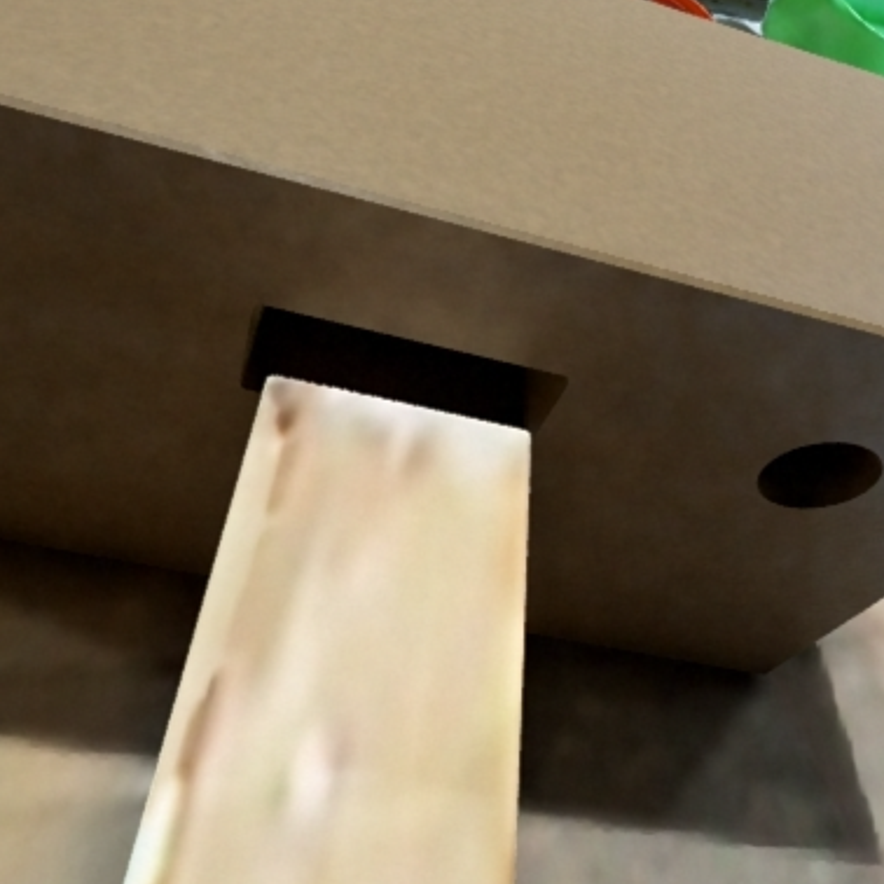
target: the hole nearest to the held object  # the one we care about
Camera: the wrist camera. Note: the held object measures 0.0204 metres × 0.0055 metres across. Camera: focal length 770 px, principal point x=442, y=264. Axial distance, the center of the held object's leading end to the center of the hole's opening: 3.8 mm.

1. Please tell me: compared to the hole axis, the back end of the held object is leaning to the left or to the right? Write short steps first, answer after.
Leading end at x=396, y=416
20 mm back along its center line: x=350, y=710
If it were straight, that would be at x=364, y=697
The difference has a component of 13.3 px to the left
At about 16.8 px/mm, that's 13.3 / 16.8 = 0.8 mm
Its back end leans asin(0.8 / 20) = 2° that way, so its leading end points to the right
So: left
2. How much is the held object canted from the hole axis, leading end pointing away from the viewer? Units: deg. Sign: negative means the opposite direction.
-10
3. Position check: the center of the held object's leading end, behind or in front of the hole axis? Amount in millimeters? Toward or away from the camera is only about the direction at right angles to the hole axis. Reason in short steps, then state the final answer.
Leading end at x=396, y=416, hole at x=401, y=382
Gap along the axis ≈ 3.8 mm
Pushed straight in, it lands at x=400, y=378
Its miss has a component of 3.9 px toward the viewer
Scale that way ≈ 7.87 px/mm
Offset = 3.9 / 7.87 = 0.5 mm
So: in front, 0.5 mm
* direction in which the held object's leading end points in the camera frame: [0.10, -0.78, 0.62]
